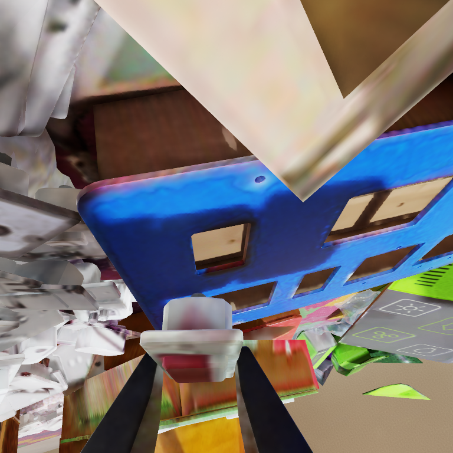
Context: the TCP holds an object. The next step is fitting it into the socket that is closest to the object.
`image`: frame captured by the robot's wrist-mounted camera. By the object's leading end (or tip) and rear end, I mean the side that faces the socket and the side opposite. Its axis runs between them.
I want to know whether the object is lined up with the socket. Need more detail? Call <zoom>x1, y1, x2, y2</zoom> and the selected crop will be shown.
<zoom>50, 170, 300, 420</zoom>
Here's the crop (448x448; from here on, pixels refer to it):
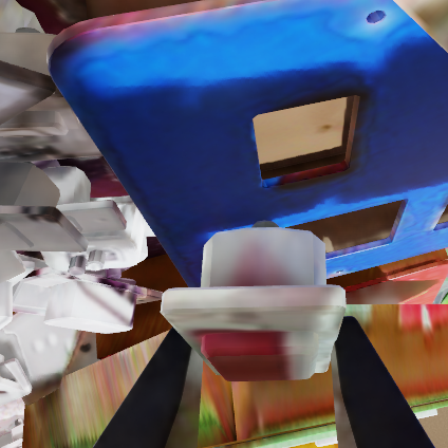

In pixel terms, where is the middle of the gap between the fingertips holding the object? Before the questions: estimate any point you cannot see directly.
(277,329)

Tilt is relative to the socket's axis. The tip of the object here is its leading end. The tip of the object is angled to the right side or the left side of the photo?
It is angled to the right side.

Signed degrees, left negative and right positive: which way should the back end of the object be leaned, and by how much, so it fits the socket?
+13°

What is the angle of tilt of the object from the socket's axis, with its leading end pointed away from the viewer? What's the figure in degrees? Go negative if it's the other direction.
2

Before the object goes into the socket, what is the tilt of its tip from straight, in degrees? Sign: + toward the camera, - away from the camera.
-2°

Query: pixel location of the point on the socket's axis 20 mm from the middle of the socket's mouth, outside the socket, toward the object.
(332,239)

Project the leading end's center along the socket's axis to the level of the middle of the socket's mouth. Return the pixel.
(248,152)

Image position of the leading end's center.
(267,237)

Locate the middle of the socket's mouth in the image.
(306,146)

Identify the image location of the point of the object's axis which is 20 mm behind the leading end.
(265,357)

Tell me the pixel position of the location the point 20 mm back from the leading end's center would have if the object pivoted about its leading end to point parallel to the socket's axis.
(292,353)

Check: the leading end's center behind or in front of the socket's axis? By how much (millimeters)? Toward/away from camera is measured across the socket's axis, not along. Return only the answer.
in front, 3.4 mm

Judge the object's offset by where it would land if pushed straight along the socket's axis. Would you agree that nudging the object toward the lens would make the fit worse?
Yes

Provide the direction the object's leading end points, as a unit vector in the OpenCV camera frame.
[-0.03, -0.84, 0.54]

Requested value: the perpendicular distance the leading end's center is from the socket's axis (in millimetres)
12.0 mm

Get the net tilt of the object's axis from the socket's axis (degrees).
13°
